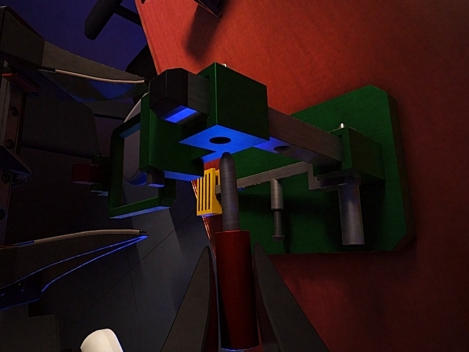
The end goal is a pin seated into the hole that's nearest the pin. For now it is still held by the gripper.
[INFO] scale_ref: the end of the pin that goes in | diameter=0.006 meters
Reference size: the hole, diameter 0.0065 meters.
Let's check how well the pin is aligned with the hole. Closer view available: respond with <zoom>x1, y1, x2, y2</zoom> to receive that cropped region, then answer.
<zoom>160, 120, 310, 270</zoom>
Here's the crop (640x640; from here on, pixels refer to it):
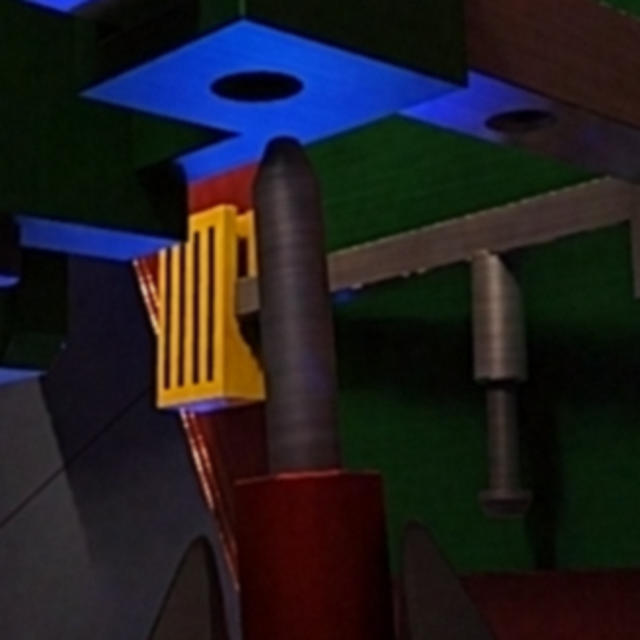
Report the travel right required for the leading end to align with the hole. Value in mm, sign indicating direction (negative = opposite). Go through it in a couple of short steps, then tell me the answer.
Leading end at [283, 139], hole at [256, 84]
Gap along the axis ≈ 7.1 mm
Pushed straight in, it lands at [280, 61]
Its miss has a component of 24.4 px right
Scale that way ≈ 11.18 px/mm
Offset = 24.4 / 11.18 = 2.2 mm
So: -2.2
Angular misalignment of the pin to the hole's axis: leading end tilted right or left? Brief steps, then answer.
Leading end at [283, 139]
30 mm back along its center line: [308, 491]
If it were straight, that would be at [295, 492]
The difference has a component of 12.7 px right
At about 12.28 px/mm, that's 12.7 / 12.28 = 1.0 mm
Its back end leans asin(1.0 / 30) = 2° that way, so its leading end points left
So: left
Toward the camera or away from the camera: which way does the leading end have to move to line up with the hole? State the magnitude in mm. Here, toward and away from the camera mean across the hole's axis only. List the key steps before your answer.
Leading end at [283, 139], hole at [256, 84]
Gap along the axis ≈ 7.1 mm
Pushed straight in, it lands at [280, 61]
Its miss has a component of 23.0 px toward the camera
Scale that way ≈ 3.77 px/mm
Offset = 23.0 / 3.77 = 6.1 mm
So: away, 6.1 mm
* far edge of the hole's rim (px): [257, 97]
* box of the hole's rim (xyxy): [219, 72, 293, 96]
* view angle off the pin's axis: 72°
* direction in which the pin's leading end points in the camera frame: [-0.07, -0.97, 0.24]
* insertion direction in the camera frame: [-0.04, -0.97, 0.22]
